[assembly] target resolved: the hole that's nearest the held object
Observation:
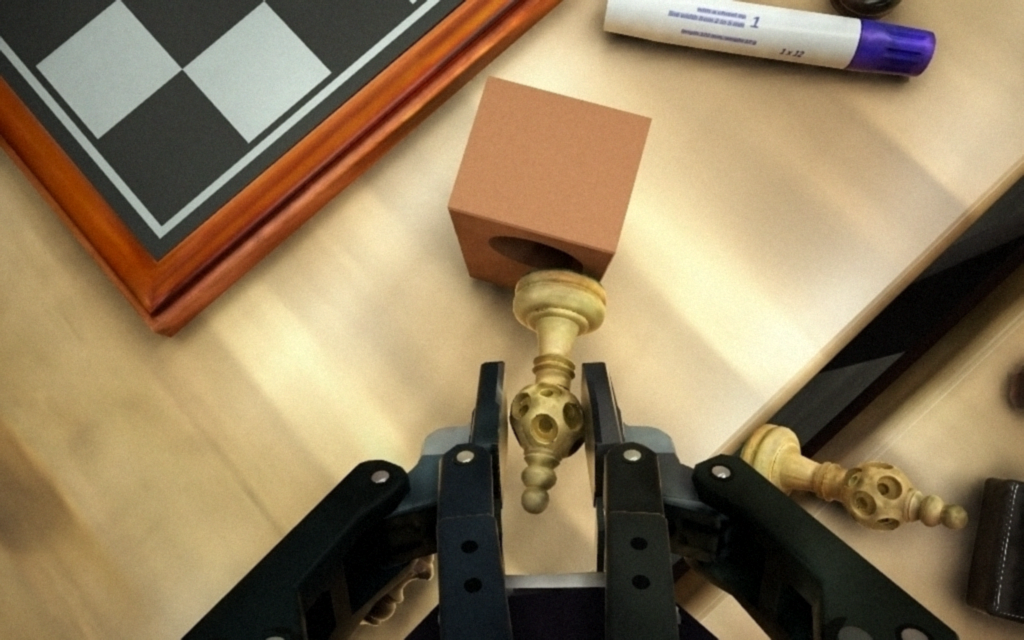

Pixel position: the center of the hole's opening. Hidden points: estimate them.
(534, 255)
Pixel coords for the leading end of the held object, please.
(561, 290)
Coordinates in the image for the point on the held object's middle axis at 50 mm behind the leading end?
(542, 449)
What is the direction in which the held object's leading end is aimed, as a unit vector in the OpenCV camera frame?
[0.13, -0.89, 0.43]
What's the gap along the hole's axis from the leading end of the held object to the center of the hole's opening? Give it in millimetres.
5 mm
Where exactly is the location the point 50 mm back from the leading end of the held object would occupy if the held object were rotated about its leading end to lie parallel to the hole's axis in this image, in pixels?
(515, 451)
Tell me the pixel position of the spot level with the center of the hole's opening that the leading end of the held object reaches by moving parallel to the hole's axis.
(565, 273)
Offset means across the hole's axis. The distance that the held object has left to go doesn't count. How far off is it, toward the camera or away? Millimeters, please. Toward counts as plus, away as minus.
-12 mm
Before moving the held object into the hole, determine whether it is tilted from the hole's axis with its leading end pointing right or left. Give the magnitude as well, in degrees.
Left, 8°
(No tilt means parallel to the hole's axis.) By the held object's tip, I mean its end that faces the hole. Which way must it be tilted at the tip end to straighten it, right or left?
right
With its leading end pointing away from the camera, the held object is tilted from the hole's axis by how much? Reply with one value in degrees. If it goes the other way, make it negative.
17
